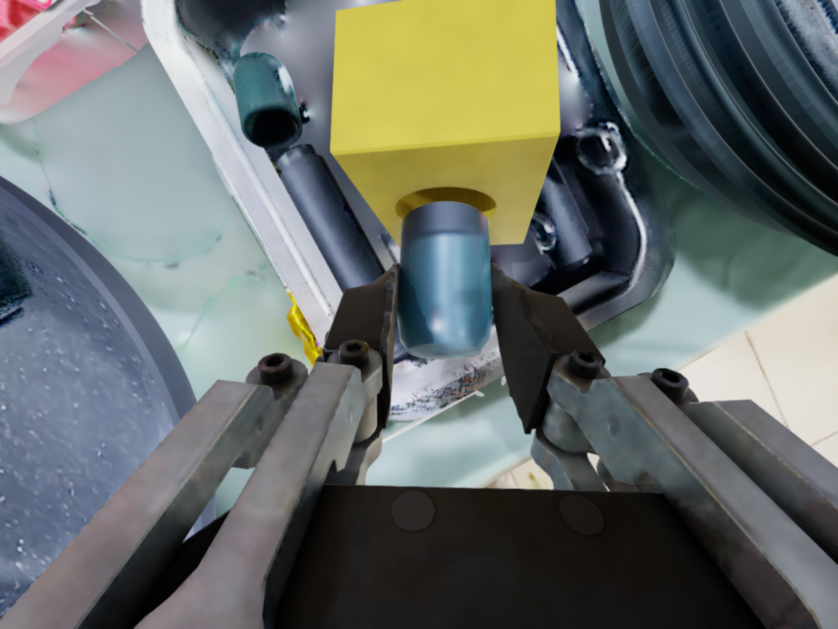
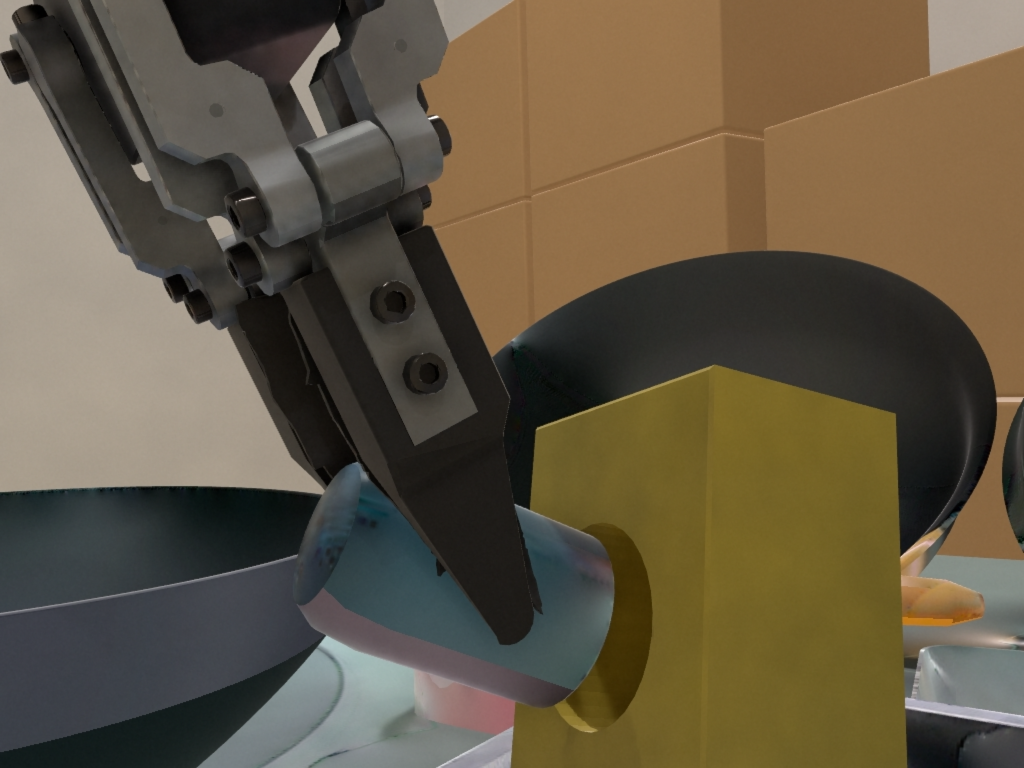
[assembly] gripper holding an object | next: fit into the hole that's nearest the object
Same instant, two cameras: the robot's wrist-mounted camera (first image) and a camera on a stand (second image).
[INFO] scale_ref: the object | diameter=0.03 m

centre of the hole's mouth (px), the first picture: [445, 210]
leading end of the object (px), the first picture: [444, 226]
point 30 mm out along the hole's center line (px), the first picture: [445, 295]
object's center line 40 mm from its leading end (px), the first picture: [444, 338]
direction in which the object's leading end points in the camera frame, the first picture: [0.03, -0.95, 0.32]
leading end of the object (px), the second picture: [562, 619]
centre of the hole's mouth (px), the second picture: [591, 624]
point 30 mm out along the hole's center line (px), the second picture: [433, 606]
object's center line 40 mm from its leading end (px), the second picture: [351, 543]
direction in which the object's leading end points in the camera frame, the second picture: [0.83, 0.39, 0.39]
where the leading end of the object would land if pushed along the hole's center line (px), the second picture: [591, 623]
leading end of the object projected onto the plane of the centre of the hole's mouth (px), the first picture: [444, 210]

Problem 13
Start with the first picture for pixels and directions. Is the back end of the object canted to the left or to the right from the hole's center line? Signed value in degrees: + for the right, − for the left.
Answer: 0

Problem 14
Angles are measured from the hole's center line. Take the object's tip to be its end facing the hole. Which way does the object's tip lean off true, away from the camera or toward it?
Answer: Away

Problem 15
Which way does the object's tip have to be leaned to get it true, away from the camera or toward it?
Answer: Toward

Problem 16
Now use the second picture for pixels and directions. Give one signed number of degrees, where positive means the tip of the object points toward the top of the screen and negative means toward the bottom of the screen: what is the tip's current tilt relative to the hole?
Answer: -11

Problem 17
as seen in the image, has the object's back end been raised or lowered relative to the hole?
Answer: it's been raised.
